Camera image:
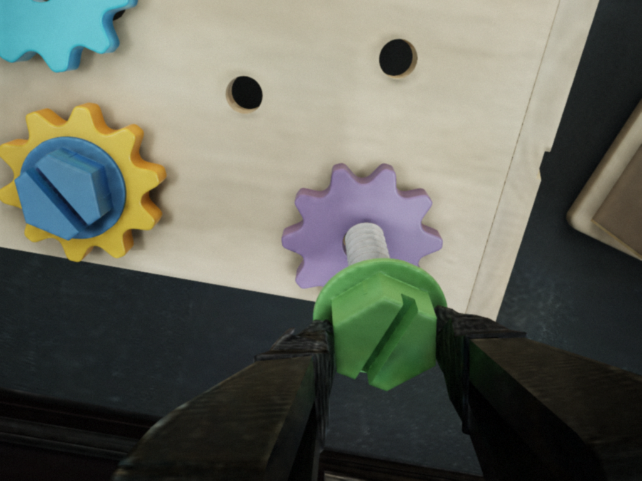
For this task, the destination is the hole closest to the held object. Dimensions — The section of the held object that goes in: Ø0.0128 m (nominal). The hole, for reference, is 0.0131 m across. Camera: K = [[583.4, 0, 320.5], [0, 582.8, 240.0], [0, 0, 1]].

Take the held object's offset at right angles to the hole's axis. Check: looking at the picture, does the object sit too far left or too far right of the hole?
Too far right
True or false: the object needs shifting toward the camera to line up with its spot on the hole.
False
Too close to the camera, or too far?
Too close.
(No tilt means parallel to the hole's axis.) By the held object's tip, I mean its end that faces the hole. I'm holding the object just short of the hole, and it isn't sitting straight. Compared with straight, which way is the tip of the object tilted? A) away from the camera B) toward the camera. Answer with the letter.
B
